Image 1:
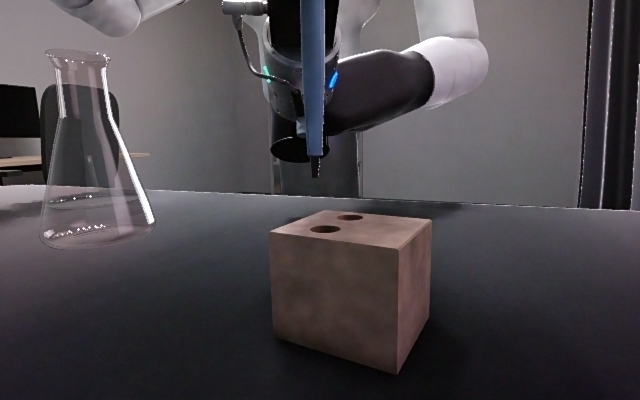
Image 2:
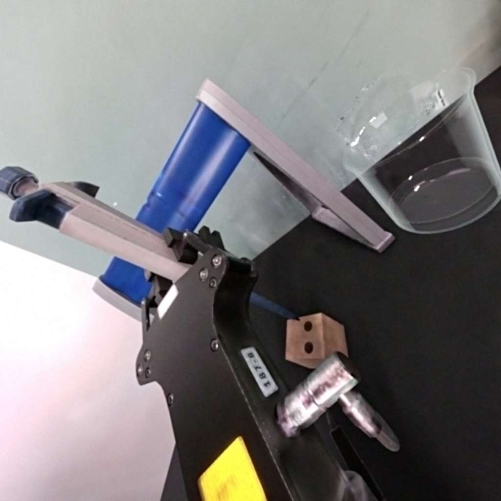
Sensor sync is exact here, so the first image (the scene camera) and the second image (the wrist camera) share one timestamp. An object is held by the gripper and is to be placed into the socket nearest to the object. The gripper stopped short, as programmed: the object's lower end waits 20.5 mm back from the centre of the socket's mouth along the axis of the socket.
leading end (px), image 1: [315, 177]
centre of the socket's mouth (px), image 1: [325, 229]
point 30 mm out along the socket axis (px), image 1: [323, 153]
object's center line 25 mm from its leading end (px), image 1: [314, 113]
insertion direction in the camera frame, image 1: [0.02, 0.98, 0.17]
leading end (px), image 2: [299, 319]
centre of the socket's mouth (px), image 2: [308, 326]
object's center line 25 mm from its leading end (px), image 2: [283, 312]
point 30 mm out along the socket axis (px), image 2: [290, 317]
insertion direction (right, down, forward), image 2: [0.78, 0.50, 0.39]
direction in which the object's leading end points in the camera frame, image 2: [0.78, 0.48, 0.40]
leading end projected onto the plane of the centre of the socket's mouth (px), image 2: [311, 326]
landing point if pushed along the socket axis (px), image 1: [316, 227]
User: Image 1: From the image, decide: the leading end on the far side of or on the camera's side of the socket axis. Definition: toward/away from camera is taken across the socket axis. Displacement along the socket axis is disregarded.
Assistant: far side
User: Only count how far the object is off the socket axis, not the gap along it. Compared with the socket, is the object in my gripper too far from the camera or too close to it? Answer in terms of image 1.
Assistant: It's too far from the camera.
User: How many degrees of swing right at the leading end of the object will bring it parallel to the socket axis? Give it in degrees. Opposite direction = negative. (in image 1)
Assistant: 0
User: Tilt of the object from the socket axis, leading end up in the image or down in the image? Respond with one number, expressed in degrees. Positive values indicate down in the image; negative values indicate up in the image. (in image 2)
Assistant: -1
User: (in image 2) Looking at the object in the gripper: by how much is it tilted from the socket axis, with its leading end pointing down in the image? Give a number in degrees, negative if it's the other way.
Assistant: -1
